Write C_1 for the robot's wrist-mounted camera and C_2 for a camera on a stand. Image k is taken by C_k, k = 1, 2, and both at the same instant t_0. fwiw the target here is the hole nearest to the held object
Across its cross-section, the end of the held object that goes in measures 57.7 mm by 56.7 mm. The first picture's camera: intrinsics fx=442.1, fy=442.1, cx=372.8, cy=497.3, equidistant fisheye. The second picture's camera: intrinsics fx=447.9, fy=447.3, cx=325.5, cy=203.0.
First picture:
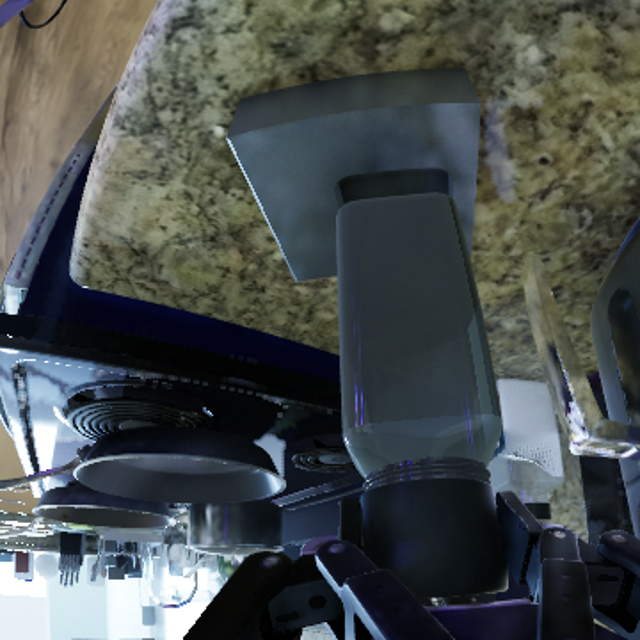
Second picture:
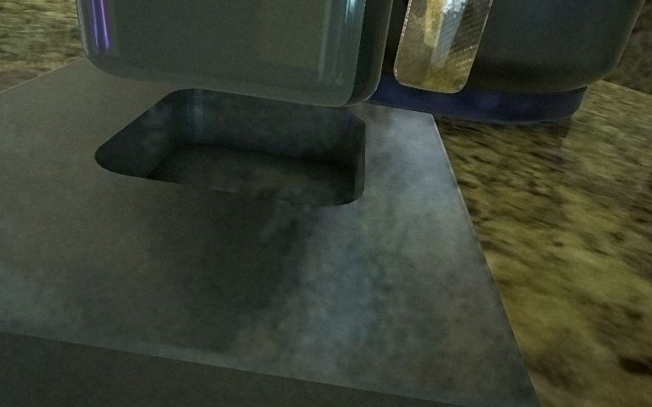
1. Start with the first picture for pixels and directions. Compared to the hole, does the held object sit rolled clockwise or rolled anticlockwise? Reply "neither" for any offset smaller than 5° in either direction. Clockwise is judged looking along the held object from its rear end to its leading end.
neither

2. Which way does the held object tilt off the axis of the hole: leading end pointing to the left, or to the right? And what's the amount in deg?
left, 2°

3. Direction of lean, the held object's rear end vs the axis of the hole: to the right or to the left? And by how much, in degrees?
right, 2°

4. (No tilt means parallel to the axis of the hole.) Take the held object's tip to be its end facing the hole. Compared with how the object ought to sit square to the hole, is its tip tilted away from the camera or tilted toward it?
Away from the camera

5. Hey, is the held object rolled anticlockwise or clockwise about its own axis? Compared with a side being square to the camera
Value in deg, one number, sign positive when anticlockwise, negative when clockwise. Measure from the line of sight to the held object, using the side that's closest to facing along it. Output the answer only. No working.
-2
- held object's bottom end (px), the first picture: (399, 233)
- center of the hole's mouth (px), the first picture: (397, 211)
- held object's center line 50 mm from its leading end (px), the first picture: (409, 308)
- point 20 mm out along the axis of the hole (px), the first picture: (399, 237)
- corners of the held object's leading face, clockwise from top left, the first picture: (337, 200), (454, 189), (450, 262), (354, 271)
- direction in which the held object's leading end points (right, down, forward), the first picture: [-0.06, -0.98, 0.21]
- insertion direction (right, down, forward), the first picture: [-0.03, -0.98, 0.18]
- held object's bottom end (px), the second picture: (256, 67)
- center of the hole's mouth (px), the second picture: (252, 134)
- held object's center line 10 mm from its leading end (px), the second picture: (258, 22)
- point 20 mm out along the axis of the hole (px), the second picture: (257, 54)
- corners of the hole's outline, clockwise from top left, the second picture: (73, 166), (181, 83), (365, 113), (364, 213)
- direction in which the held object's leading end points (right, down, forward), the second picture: [-0.11, 0.87, 0.48]
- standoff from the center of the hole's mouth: 17 mm
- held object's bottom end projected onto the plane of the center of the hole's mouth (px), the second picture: (252, 134)
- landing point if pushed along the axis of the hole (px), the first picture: (397, 211)
